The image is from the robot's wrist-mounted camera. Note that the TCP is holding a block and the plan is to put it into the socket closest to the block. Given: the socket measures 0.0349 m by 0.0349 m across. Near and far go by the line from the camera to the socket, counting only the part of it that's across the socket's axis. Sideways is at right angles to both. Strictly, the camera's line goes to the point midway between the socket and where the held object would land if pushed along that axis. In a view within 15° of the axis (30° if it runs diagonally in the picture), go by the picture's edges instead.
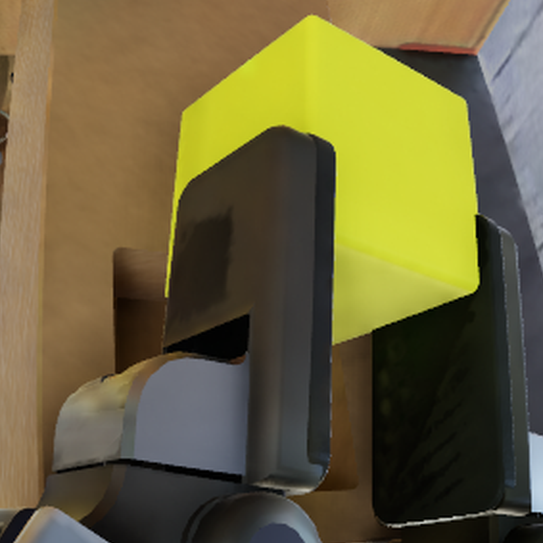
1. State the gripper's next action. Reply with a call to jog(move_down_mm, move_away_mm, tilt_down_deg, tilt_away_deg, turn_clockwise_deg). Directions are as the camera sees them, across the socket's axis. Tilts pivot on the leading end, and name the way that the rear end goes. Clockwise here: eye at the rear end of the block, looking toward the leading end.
jog(12.6, -14.7, -13, -5, -5)

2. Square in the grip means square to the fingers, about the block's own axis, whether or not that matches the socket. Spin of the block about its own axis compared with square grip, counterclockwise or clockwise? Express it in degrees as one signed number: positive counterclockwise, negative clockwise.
1
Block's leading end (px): (256, 230)
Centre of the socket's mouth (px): (235, 371)
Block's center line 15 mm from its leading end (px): (325, 194)
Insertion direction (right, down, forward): [-0.45, 0.52, 0.73]
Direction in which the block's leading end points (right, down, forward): [-0.64, 0.38, 0.67]
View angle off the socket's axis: 30 deg
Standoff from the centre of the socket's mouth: 7 mm
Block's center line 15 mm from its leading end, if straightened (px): (304, 179)
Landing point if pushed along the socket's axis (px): (238, 250)
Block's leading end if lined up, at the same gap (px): (255, 356)
